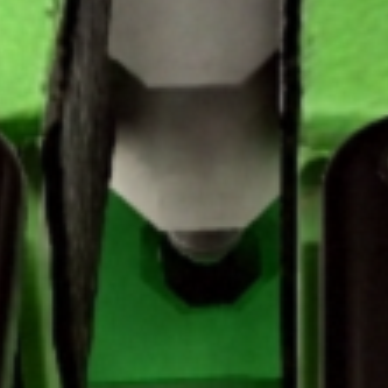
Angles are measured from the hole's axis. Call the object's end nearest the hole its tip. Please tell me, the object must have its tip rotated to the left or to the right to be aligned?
To the right.

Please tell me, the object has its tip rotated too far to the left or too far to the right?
Too far to the left.

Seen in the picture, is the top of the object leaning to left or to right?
right
